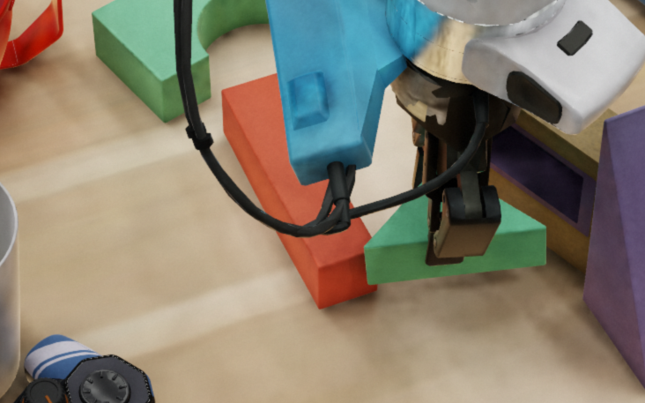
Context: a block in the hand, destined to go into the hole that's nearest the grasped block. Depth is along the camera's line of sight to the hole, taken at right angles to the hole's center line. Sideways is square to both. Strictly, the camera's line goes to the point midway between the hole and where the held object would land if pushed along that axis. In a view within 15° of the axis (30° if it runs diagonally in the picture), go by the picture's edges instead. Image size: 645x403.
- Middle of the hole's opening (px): [529, 164]
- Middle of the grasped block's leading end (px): [493, 212]
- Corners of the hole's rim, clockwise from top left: [481, 104], [583, 177], [577, 224], [477, 152]
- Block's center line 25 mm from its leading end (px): [466, 242]
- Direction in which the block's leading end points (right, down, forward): [0.62, -0.67, 0.41]
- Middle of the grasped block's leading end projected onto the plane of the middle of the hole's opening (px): [535, 178]
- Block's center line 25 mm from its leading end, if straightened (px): [463, 236]
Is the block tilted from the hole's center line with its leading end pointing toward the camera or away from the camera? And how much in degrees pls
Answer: 3.8° toward
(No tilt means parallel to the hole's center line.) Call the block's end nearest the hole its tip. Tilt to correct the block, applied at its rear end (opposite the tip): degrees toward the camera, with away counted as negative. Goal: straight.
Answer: 3.8°
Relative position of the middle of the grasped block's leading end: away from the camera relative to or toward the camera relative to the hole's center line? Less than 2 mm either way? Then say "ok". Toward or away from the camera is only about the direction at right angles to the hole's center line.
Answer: Away
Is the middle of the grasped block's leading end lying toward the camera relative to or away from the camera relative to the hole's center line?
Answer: Away
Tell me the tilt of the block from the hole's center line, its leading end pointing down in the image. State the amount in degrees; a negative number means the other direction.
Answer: -8.9
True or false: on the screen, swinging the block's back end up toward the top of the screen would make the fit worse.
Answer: False
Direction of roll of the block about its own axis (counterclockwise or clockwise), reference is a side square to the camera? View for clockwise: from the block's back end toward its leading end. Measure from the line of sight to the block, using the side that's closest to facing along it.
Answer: Counterclockwise
